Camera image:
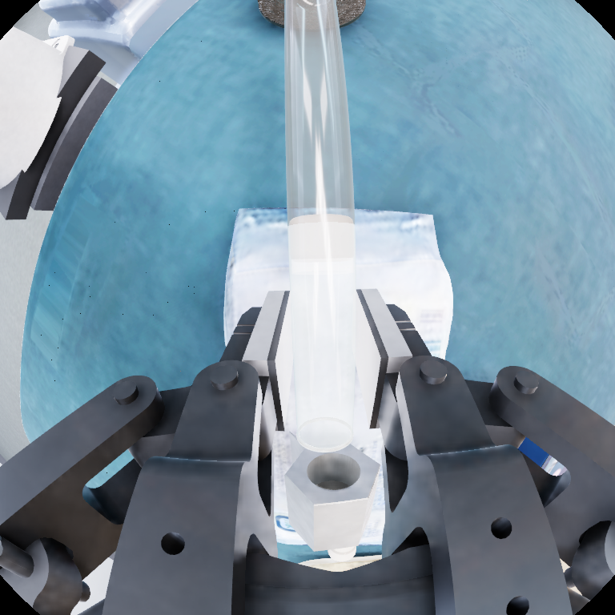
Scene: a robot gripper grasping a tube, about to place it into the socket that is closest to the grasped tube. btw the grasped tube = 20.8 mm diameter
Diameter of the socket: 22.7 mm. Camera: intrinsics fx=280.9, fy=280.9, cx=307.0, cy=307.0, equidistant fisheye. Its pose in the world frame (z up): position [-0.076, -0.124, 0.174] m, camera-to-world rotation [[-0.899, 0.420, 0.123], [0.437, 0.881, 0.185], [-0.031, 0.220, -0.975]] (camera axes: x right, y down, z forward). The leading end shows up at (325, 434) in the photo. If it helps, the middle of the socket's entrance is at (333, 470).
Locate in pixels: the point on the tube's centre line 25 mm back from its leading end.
(324, 373)

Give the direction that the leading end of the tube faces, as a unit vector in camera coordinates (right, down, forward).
[0.03, 0.98, 0.19]

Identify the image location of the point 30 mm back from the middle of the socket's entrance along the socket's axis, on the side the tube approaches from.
(336, 414)

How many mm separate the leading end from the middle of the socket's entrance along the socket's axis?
24.1 mm

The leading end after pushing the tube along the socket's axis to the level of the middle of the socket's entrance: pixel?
(323, 478)

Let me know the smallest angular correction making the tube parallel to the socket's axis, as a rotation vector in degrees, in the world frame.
[-2, 1, -1]

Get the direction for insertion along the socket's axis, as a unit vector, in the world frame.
[0.42, 0.91, 0.00]

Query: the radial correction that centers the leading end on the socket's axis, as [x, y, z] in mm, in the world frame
[-3.8, 1.8, -4.8]

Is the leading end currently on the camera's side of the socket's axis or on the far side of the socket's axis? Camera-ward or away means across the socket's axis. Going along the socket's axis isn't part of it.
Camera's side

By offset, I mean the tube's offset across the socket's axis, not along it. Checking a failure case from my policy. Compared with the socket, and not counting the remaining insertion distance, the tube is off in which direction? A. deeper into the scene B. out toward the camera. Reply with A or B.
B

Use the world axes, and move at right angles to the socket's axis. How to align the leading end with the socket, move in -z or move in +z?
-z

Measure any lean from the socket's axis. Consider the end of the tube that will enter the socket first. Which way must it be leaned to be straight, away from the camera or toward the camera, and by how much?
Away from the camera, 2°

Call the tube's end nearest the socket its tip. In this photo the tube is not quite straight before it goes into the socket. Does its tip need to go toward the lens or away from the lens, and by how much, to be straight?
Away from the lens, 2°

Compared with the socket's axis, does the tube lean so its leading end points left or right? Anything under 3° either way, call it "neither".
neither

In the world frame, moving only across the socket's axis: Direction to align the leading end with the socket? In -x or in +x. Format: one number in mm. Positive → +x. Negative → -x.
-3.8

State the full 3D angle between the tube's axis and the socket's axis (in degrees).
2°
